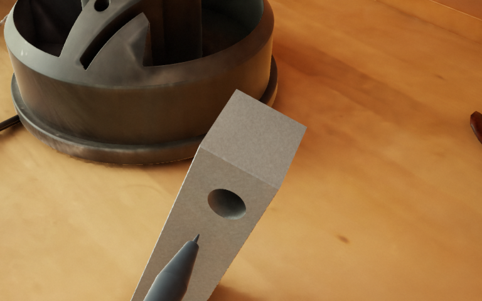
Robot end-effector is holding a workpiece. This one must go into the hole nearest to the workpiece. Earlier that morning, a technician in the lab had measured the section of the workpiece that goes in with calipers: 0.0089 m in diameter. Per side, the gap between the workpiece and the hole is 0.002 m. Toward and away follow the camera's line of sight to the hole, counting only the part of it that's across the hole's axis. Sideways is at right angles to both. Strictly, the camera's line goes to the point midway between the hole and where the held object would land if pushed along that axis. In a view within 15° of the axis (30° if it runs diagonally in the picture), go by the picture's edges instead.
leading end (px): [199, 234]
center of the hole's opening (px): [226, 204]
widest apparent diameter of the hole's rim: 41 px
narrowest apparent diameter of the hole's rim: 27 px
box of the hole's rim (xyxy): [207, 188, 245, 219]
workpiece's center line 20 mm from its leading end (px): [171, 284]
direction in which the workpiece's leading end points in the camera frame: [0.31, -0.56, 0.77]
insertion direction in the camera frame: [0.34, -0.60, 0.72]
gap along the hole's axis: 16.5 mm
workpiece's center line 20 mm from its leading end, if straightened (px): [169, 287]
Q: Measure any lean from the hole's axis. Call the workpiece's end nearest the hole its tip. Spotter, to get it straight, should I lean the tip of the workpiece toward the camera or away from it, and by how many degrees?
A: Toward the camera, 4°
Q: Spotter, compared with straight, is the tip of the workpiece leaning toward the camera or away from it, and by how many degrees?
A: Away from the camera, 4°
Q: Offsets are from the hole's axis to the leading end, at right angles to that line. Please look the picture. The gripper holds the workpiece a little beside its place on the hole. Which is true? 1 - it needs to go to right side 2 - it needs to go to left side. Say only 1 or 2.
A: 1
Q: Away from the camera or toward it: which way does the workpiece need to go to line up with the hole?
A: away
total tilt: 4 degrees
